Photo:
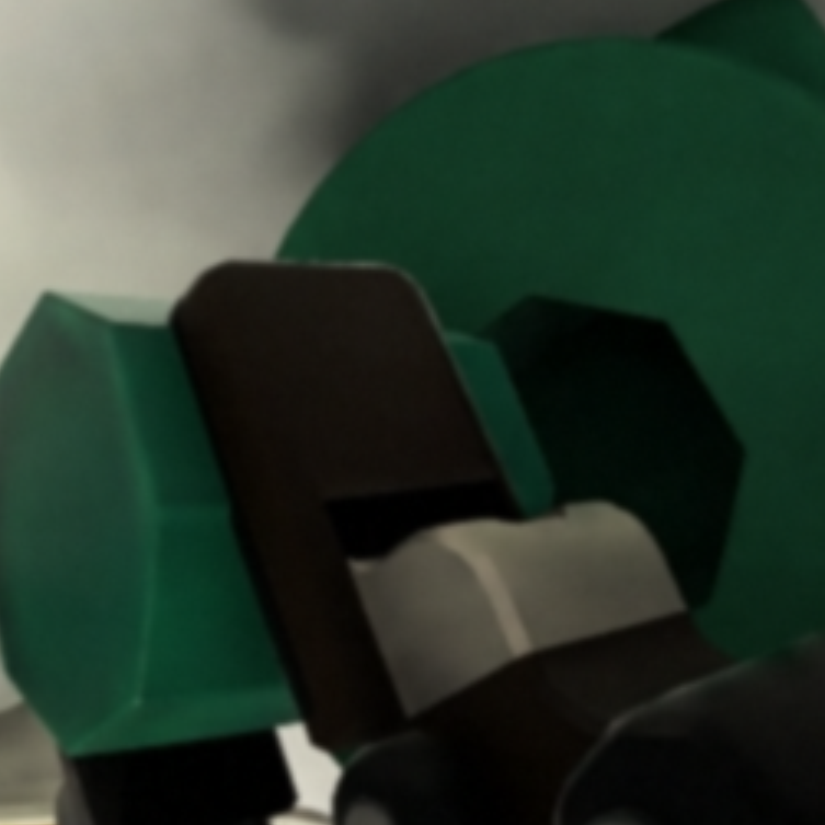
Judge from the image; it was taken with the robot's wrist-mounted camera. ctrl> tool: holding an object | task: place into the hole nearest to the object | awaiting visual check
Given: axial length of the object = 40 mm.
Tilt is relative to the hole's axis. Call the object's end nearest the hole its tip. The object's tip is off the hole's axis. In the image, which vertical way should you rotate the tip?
Up

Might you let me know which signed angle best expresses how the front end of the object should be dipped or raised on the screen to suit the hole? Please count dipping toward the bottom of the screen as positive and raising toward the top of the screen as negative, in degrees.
-6°

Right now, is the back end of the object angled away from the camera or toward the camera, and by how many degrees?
Away from the camera, 17 degrees

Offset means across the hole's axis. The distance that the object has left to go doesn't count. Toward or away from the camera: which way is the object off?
Away from the camera
